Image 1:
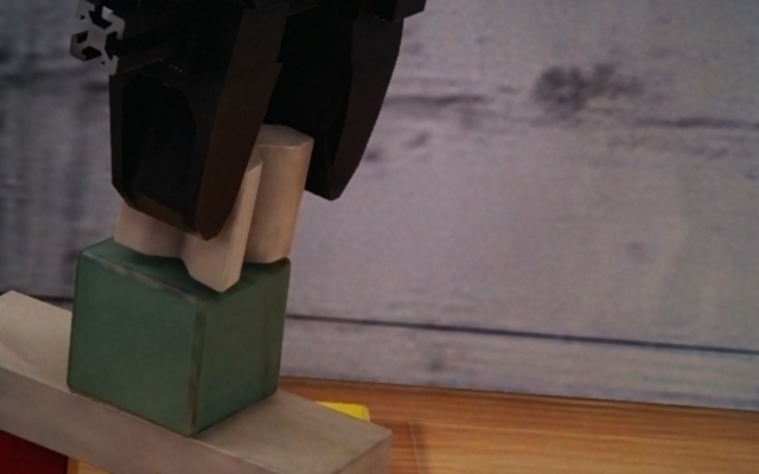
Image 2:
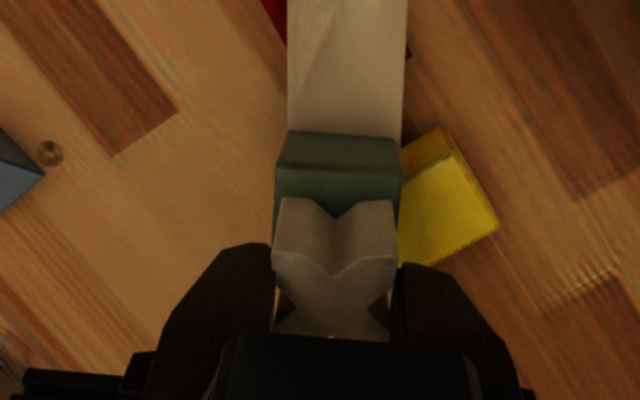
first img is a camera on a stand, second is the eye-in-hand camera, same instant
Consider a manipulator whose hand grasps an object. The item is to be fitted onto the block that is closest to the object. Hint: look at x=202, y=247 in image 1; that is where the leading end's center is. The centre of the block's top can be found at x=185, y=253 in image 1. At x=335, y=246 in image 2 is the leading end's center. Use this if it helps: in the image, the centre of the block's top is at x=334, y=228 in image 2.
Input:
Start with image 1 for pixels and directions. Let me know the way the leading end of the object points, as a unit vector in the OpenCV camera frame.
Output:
[-0.20, 0.88, 0.44]
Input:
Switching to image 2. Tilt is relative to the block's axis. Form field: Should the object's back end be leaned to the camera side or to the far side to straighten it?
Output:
The back end should be leaned 6° to the camera side.
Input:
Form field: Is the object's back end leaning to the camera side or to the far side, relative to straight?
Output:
The back end leans 6° to the far side.
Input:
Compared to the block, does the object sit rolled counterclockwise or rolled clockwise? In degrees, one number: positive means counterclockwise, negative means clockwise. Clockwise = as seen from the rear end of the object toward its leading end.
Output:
3
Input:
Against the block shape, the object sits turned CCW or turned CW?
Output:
CCW
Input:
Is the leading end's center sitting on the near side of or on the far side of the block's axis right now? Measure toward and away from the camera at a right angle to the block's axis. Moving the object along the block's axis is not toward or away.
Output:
far side
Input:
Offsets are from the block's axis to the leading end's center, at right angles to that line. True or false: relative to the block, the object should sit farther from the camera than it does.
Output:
False
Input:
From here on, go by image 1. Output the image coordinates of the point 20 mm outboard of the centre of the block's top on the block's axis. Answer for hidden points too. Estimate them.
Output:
x=196, y=153
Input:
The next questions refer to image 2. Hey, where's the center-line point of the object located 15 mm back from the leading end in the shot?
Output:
x=333, y=282
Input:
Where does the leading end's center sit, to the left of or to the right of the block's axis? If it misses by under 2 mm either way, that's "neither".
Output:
neither
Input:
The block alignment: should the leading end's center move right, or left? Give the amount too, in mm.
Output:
0 mm
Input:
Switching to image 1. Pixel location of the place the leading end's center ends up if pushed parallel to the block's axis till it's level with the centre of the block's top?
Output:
x=201, y=258
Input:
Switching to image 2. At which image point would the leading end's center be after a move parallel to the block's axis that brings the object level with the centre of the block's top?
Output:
x=335, y=242
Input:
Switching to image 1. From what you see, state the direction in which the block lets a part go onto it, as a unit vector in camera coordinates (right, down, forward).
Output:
[-0.12, 0.91, 0.39]
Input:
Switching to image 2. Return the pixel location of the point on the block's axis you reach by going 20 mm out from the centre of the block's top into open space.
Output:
x=333, y=266
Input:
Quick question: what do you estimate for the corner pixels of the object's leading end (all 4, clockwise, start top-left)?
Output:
x=281, y=194, x=392, y=199, x=385, y=294, x=281, y=289
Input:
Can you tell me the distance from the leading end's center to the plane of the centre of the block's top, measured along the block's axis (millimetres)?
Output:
2
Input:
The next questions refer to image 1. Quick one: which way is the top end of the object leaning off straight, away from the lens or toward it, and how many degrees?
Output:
Toward the lens, 4°
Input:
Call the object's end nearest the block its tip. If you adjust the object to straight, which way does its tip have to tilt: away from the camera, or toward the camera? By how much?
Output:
Toward the camera, 4 degrees
